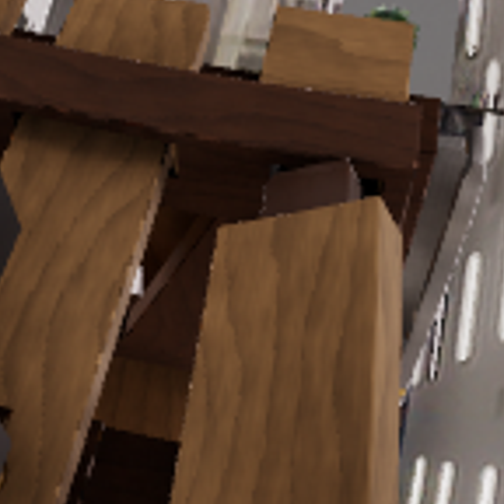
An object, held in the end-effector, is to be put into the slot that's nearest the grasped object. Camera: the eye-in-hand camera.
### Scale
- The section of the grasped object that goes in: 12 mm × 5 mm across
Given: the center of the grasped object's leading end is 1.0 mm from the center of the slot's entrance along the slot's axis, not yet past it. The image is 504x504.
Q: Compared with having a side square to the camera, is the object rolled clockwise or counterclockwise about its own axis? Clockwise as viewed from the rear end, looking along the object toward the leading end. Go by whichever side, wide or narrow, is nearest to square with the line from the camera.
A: counterclockwise

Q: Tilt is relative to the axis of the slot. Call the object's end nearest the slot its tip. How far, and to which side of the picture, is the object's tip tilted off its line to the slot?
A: 4.0° to the left

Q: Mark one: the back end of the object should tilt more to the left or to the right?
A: left

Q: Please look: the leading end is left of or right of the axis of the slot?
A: left

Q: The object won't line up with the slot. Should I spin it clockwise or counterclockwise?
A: Spin it 26.4° clockwise.

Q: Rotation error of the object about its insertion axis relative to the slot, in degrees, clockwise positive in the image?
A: -26.4

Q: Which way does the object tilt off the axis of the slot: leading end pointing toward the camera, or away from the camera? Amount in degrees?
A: away, 5.3 deg

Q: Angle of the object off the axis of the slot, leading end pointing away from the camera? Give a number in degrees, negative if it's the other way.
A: 5.3

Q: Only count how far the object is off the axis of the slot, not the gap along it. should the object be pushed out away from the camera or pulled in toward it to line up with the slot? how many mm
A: pushed out away from the camera, 4.4 mm

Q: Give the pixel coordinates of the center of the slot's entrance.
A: (326, 186)

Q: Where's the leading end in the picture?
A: (314, 172)

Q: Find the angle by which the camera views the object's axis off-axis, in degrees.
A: 49.0 deg

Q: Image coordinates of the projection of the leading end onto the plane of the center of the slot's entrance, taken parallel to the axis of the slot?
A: (315, 166)

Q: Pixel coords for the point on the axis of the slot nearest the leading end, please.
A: (325, 192)
